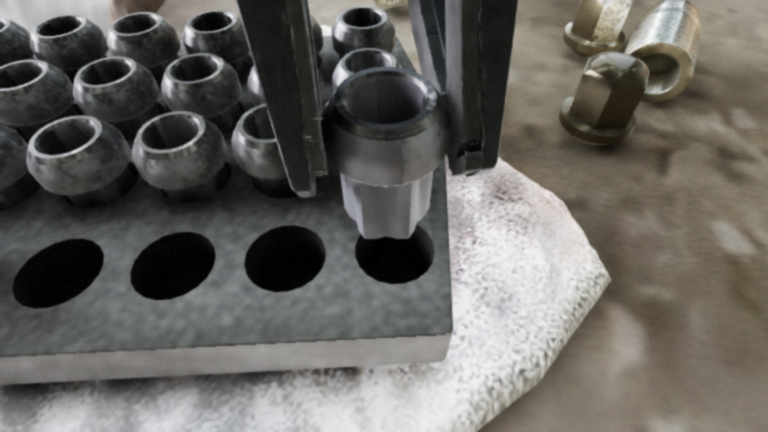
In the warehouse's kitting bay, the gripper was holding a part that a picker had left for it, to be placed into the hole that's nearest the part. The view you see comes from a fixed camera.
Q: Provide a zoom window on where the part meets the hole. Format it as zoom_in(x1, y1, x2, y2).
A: zoom_in(220, 90, 520, 390)
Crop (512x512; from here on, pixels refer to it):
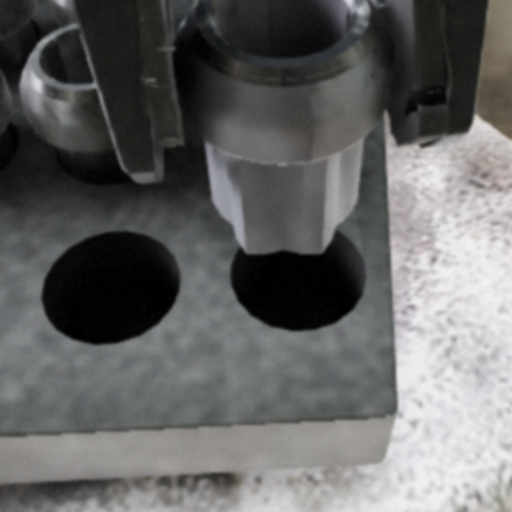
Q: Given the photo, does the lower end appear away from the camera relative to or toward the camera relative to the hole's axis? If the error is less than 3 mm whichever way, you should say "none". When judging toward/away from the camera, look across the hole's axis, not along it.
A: none
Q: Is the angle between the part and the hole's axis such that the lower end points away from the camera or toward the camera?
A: Away
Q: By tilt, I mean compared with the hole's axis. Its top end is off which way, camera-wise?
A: Toward the camera.
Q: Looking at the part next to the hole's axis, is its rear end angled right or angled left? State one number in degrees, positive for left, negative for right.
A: 0
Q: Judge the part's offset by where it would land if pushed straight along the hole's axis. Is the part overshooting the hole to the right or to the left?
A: left
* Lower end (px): x=284, y=204
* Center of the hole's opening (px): x=298, y=272
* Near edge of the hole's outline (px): x=299, y=332
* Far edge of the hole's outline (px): x=297, y=220
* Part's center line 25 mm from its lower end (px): x=283, y=39
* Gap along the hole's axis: 14.1 mm
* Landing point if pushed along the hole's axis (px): x=285, y=271
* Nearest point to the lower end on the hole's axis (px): x=298, y=205
